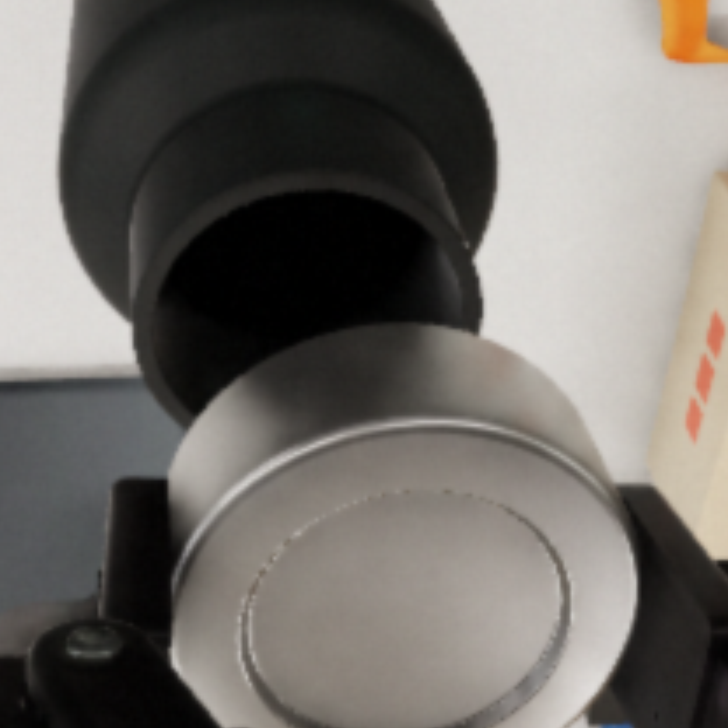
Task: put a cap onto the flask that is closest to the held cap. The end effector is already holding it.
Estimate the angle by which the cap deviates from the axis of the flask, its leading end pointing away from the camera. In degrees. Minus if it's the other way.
6.8
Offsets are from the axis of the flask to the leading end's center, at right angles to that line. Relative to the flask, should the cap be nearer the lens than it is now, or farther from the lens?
Nearer
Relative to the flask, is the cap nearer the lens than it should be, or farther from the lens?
Farther
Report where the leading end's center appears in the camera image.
[383, 520]
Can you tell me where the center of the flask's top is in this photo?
[309, 329]
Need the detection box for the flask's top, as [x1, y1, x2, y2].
[132, 170, 483, 465]
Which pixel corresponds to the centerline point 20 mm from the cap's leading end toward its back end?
[405, 621]
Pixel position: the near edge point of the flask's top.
[274, 173]
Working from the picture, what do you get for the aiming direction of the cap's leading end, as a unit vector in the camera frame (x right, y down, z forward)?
[0.00, -0.56, 0.83]
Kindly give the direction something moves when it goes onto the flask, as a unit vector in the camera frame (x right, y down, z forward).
[-0.02, -0.65, 0.76]
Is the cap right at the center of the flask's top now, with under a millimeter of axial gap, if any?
No
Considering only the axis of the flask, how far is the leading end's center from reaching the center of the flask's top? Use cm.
2.72 cm
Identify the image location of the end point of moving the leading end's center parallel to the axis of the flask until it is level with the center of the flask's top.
[355, 392]
